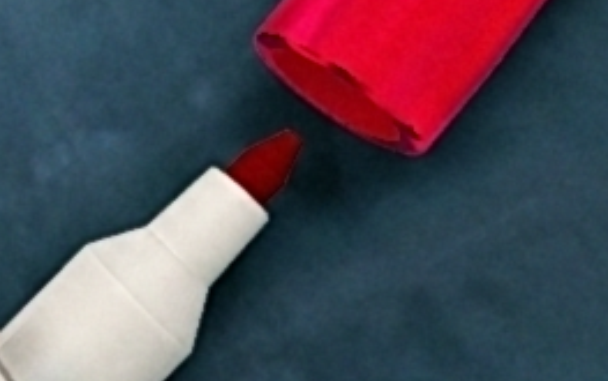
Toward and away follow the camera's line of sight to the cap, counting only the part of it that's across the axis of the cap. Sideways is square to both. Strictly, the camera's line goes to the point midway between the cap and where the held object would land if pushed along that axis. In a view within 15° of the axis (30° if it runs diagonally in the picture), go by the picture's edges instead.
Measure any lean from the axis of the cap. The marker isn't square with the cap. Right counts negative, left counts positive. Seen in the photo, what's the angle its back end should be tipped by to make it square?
-4°
